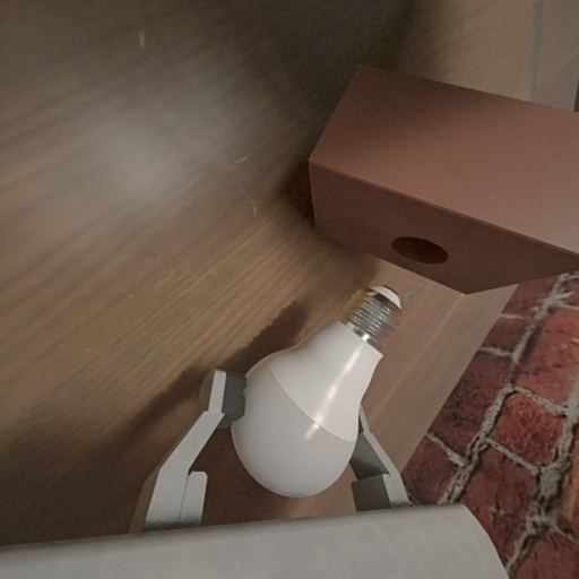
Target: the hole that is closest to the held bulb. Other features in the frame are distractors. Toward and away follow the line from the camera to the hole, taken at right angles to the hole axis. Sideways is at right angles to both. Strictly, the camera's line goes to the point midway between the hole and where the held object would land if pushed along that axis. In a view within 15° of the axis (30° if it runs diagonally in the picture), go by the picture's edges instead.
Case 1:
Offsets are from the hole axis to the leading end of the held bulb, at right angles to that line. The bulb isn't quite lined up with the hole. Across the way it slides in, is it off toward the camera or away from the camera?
toward
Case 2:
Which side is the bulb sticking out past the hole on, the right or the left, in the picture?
left
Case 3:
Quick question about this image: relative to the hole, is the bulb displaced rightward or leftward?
It's displaced leftward.
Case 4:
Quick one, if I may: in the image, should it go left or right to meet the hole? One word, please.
right
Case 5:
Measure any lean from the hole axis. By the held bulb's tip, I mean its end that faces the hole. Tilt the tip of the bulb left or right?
Left
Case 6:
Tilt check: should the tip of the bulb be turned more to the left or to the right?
left
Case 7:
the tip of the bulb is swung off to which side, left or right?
right
